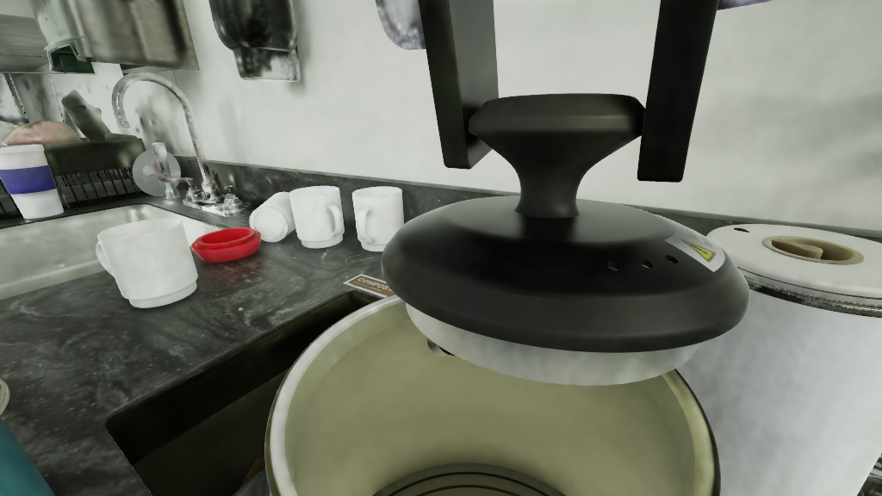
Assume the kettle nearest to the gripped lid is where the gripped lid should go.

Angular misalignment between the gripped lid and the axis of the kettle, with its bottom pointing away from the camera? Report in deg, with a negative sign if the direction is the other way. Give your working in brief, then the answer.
Bottom at (538, 297)
30 mm back along its center line: (549, 181)
If it were straight, that would be at (547, 182)
The difference has a component of 1.6 px away from the camera
At about 0.88 px/mm, that's 1.6 / 0.88 = 1.8 mm
Its back end leans asin(1.8 / 30) = 3° that way, so its bottom points toward the camera
Final answer: -3

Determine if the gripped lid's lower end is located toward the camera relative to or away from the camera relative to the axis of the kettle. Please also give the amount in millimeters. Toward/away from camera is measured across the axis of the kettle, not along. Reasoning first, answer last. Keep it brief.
Bottom at (538, 297), kettle at (478, 369)
Gap along the axis ≈ 4.2 mm
Pushed straight in, it lands at (537, 311)
Its miss has a component of 63.0 px away from the camera
Scale that way ≈ 2.5 px/mm
Offset = 63.0 / 2.5 = 25.2 mm
Final answer: away, 25.2 mm

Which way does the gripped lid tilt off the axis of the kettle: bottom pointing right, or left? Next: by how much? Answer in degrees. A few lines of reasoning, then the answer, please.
Bottom at (538, 297)
30 mm back along its center line: (549, 181)
If it were straight, that would be at (547, 182)
The difference has a component of 2.4 px right
At about 4.48 px/mm, that's 2.4 / 4.48 = 0.5 mm
Its back end leans asin(0.5 / 30) = 1° that way, so its bottom points left
Final answer: left, 1 deg
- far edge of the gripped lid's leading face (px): (533, 254)
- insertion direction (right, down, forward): [0.03, 0.93, 0.36]
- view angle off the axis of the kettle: 50 deg
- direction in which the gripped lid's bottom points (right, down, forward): [0.00, 0.95, 0.31]
